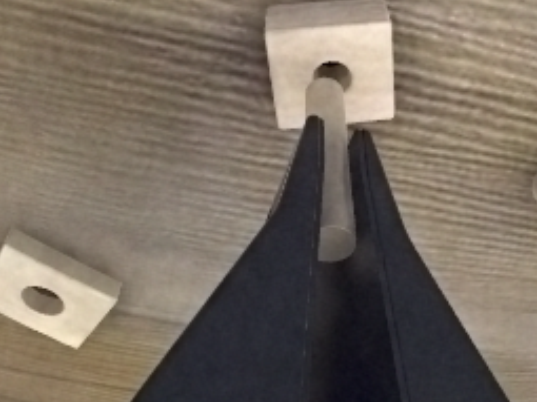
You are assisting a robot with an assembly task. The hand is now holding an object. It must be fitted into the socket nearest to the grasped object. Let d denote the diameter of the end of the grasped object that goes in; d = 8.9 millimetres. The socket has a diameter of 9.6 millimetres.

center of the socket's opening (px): (332, 79)
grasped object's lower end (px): (324, 92)
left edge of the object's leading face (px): (305, 93)
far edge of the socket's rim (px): (333, 96)
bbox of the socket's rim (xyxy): [312, 62, 351, 96]
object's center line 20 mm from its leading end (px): (326, 144)
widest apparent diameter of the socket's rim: 40 px
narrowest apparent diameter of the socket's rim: 34 px
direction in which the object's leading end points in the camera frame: [-0.05, -0.54, 0.84]
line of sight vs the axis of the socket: 31.3°
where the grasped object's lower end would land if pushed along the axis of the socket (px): (323, 73)
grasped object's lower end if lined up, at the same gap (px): (333, 98)
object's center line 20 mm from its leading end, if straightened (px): (328, 144)
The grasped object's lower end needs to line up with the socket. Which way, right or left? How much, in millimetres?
2.1 mm right
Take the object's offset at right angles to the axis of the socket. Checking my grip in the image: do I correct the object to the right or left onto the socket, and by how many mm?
Right, 2.1 mm
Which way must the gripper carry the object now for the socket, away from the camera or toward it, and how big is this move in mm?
Away from the camera, 1.9 mm.
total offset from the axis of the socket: 2.8 mm
